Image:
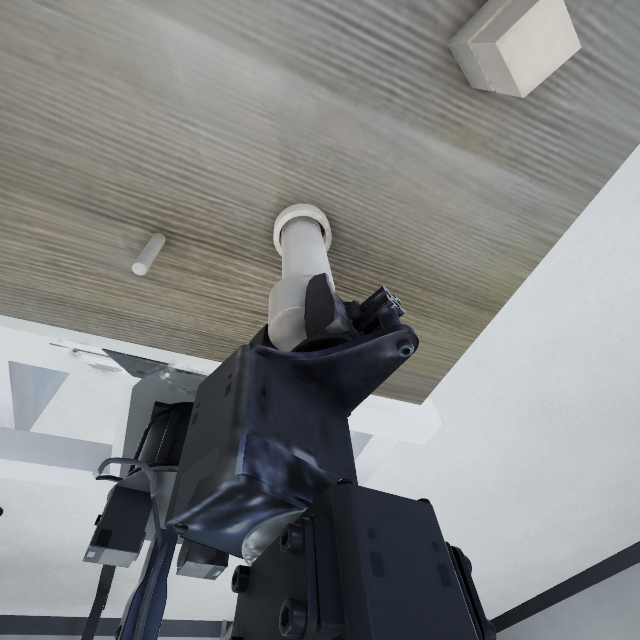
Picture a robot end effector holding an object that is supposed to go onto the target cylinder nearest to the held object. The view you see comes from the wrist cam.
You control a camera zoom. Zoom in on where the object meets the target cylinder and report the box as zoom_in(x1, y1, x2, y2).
zoom_in(210, 230, 350, 370)
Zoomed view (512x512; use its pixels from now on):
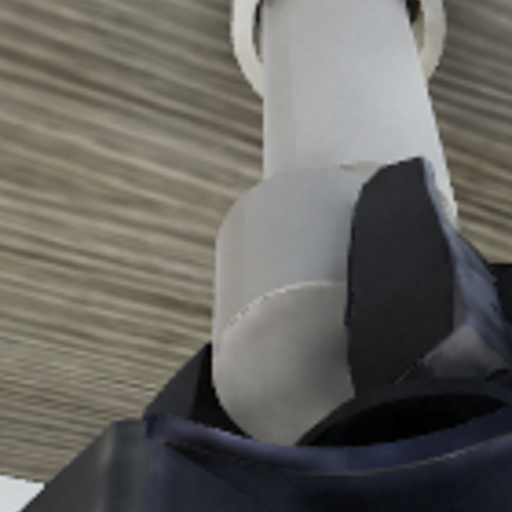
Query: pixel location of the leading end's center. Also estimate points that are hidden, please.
(317, 254)
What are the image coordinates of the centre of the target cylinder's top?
(364, 248)
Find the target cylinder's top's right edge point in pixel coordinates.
(462, 239)
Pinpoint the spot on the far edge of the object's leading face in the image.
(326, 335)
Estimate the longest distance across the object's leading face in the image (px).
201
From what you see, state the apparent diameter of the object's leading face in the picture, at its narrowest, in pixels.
167
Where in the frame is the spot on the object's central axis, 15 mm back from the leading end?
(322, 313)
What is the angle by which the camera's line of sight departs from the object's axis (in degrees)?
33
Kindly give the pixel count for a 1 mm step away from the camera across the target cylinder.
5.7
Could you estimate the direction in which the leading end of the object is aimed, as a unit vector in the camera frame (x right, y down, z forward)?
[-0.10, -0.58, 0.81]
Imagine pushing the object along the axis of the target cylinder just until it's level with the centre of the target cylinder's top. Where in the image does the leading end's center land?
(317, 247)
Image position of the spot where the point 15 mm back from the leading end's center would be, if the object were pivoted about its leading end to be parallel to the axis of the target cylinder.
(321, 313)
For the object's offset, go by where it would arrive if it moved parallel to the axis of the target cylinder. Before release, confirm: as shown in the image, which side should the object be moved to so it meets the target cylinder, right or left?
Right
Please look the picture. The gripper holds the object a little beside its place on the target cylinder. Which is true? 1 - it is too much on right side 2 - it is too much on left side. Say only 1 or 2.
2
